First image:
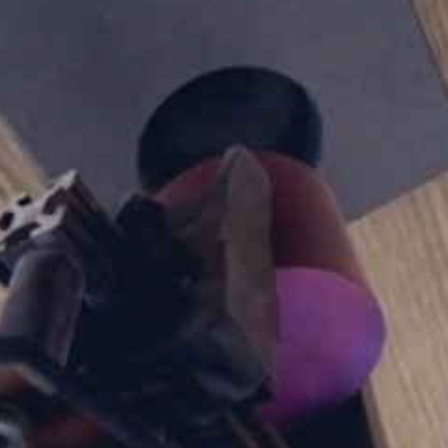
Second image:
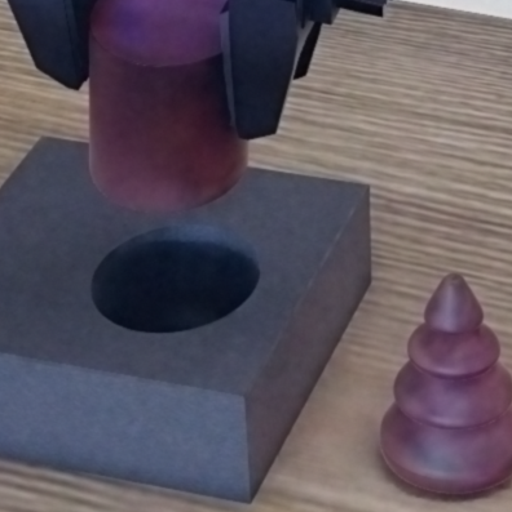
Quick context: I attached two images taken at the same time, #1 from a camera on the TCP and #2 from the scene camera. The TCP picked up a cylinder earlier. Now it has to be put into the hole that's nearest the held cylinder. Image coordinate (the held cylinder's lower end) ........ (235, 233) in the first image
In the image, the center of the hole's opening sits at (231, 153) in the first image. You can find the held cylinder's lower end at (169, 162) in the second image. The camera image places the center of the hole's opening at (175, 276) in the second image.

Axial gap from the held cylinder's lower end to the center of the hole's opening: 35.4 mm
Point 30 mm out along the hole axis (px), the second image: (167, 170)
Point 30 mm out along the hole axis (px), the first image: (245, 203)

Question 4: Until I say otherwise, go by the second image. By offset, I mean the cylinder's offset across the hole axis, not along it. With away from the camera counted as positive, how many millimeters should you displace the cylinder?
5.0 mm

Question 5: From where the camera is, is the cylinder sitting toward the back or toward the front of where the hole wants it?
front
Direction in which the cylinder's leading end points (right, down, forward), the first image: [-0.18, -0.58, 0.79]

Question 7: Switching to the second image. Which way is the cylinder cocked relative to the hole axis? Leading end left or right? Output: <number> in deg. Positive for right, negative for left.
-4.5
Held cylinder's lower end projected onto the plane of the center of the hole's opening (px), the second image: (178, 288)
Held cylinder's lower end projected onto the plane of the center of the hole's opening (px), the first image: (220, 171)
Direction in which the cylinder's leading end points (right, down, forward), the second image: [-0.05, 0.79, 0.60]

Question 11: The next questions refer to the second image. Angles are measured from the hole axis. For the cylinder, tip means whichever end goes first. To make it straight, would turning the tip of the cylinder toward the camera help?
Yes

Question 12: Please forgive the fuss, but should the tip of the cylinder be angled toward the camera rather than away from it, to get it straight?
Yes
